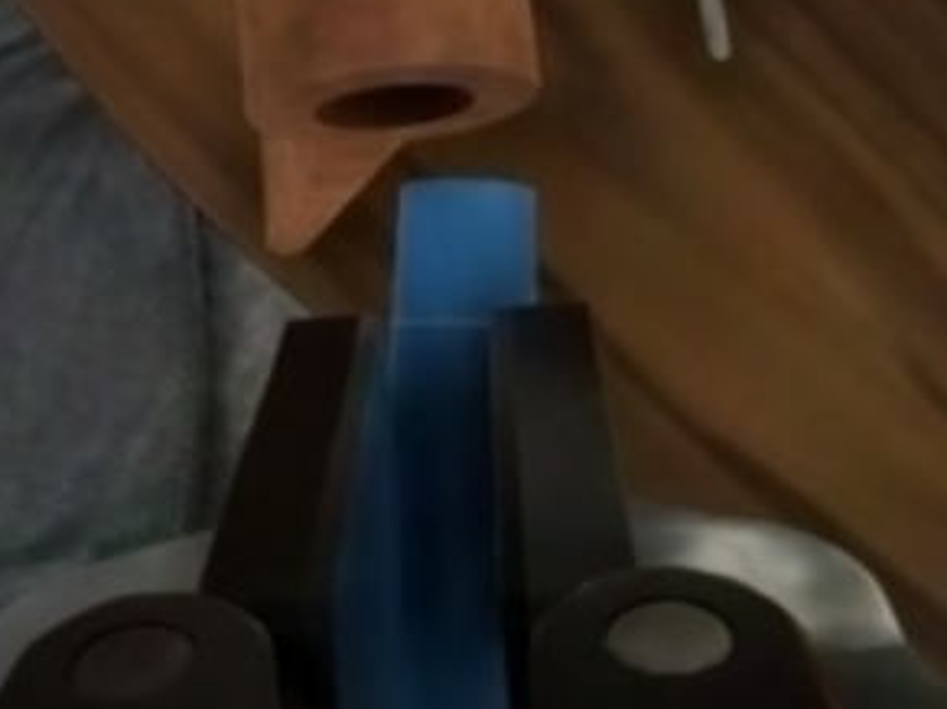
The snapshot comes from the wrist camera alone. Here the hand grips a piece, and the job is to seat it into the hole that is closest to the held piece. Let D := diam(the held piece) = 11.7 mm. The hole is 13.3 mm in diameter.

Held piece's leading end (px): (467, 187)
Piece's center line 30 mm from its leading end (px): (456, 608)
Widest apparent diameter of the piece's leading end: 134 px
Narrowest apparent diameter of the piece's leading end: 17 px
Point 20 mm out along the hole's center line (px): (420, 361)
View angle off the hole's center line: 75 deg
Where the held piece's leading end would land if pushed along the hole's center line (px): (456, 91)
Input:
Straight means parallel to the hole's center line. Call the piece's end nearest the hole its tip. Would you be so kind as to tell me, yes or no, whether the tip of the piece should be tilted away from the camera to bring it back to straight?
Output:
Yes
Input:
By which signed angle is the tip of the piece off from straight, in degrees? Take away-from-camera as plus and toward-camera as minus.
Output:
-4°
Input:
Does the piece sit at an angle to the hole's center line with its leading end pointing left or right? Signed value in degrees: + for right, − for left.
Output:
8
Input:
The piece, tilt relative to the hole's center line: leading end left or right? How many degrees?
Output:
Right, 8 deg
